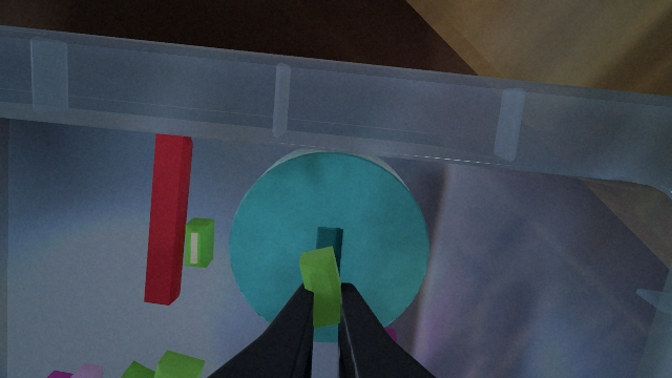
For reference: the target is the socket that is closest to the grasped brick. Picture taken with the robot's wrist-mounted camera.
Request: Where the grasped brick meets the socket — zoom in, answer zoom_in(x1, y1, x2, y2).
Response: zoom_in(250, 160, 450, 360)
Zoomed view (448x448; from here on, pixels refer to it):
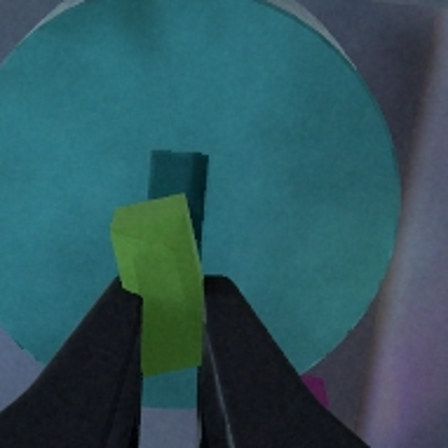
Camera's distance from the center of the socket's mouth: 15.3 cm
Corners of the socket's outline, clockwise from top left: (150, 149), (209, 154), (200, 262), (143, 257)

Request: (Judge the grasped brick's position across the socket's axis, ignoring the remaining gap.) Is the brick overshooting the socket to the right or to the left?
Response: left

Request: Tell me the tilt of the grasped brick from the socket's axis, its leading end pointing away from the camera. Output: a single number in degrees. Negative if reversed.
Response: 6

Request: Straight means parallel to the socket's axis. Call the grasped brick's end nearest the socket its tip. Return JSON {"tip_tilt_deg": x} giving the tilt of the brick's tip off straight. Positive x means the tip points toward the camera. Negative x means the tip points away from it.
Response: {"tip_tilt_deg": -6}
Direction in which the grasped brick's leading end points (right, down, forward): [-0.01, -0.10, 0.99]
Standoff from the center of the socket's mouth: 35.3 mm

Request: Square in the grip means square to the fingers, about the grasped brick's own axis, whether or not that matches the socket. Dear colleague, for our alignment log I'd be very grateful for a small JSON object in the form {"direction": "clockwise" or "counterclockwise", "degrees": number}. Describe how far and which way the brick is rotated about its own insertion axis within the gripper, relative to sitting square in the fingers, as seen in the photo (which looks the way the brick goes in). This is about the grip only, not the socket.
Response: {"direction": "counterclockwise", "degrees": 15}

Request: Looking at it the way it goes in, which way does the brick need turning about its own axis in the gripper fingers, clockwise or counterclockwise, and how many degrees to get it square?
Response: 15° clockwise
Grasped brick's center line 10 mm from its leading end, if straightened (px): (162, 306)

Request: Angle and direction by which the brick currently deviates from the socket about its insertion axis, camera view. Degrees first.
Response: 17° counterclockwise

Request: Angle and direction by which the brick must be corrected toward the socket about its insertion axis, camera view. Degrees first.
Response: 17° clockwise
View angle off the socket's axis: 19°
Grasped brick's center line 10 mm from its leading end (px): (164, 297)
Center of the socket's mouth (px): (176, 206)

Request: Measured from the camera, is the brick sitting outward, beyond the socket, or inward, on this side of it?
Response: Inward
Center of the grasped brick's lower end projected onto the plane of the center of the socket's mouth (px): (174, 174)
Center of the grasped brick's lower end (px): (165, 268)

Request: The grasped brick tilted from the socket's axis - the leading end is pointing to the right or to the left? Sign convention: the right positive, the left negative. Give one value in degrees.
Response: -1
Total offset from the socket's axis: 5.0 mm
